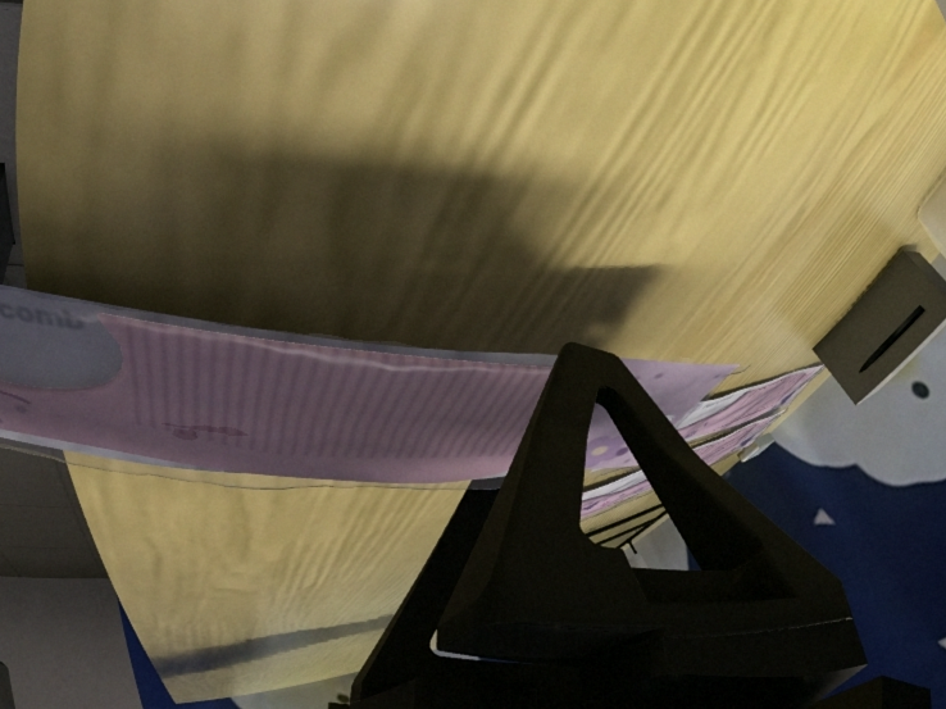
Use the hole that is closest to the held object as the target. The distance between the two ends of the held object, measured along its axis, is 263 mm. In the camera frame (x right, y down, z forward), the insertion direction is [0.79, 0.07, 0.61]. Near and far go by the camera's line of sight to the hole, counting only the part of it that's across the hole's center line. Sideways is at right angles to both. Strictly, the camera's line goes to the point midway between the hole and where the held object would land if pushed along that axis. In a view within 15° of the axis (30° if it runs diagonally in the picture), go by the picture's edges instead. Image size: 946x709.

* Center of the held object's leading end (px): (689, 420)
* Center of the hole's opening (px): (890, 340)
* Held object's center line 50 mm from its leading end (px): (562, 430)
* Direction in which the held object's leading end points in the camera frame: [0.87, 0.15, 0.48]
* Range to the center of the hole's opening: 41.7 cm

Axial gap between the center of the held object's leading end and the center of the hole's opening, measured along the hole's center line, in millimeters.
Unclear from this far: probably 228 to 271 mm. A closer look would help.
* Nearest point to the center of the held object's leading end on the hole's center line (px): (688, 419)
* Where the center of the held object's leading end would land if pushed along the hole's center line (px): (890, 341)

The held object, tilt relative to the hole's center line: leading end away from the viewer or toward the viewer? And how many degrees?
Toward, 6°

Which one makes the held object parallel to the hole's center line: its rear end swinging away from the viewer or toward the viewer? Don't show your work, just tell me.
Toward

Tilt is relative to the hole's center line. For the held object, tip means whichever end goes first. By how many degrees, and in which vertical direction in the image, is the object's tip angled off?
8° down

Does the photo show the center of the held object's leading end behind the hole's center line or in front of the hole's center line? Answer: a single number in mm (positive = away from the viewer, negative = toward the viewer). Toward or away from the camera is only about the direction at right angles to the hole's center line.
-0.2
